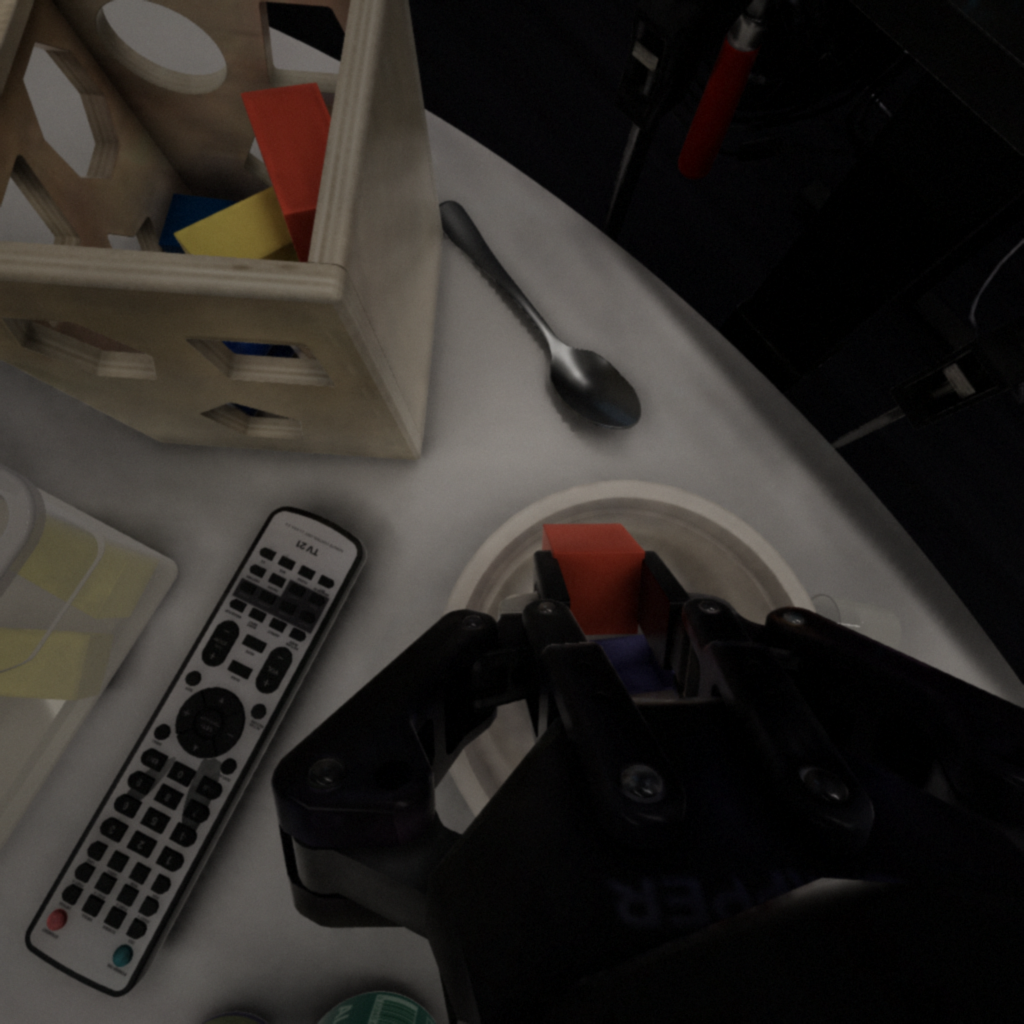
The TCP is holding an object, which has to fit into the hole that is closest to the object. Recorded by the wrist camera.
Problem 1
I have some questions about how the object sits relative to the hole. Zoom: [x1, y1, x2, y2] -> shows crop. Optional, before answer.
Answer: [450, 480, 780, 810]
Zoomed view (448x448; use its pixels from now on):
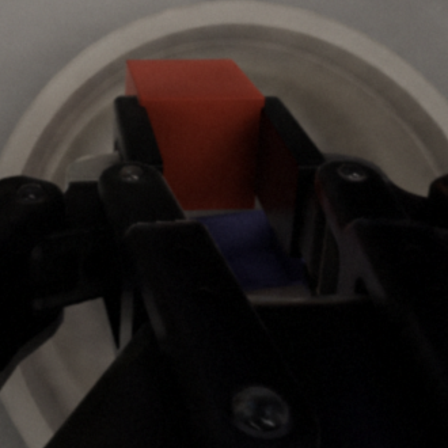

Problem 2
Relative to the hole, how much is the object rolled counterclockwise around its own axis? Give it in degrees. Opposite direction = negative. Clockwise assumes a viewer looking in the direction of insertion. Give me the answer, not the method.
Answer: -1

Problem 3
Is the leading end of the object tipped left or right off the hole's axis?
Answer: Left

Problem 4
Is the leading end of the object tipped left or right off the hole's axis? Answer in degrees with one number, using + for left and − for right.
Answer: +4

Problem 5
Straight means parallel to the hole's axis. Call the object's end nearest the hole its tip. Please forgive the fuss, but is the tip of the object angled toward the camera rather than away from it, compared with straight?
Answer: Yes

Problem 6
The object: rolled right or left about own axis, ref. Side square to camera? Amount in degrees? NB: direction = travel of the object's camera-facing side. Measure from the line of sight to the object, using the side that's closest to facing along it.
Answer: Right, 13°

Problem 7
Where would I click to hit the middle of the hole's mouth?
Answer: [236, 249]

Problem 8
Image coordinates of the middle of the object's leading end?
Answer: [184, 182]

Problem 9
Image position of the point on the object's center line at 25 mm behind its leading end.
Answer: [188, 93]

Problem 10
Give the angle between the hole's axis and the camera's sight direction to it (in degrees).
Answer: 54°

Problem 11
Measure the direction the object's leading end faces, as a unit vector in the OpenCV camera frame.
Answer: [-0.01, 0.96, 0.27]

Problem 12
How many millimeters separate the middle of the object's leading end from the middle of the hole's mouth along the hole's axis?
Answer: 19.8 mm

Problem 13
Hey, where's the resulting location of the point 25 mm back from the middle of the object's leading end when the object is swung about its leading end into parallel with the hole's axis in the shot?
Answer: [181, 95]

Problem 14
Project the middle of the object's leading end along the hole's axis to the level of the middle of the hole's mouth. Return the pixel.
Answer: [186, 246]

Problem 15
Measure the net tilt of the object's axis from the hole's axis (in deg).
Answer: 6°
